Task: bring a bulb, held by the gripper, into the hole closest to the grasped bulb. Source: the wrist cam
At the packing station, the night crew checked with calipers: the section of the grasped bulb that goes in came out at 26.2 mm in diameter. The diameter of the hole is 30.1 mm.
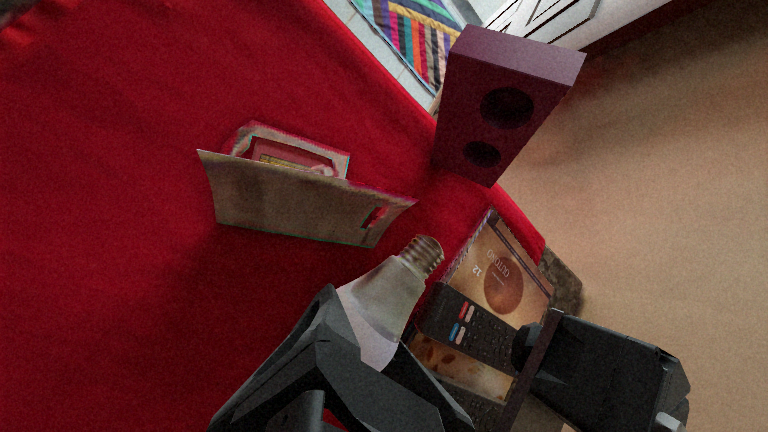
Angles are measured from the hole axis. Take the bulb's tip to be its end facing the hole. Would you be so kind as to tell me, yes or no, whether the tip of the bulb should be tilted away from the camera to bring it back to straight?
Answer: Yes
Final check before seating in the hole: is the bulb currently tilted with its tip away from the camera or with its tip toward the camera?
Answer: It is tilted with its tip 5° toward the camera.
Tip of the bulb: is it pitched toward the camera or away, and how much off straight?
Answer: Toward, 5°
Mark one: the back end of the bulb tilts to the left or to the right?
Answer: left
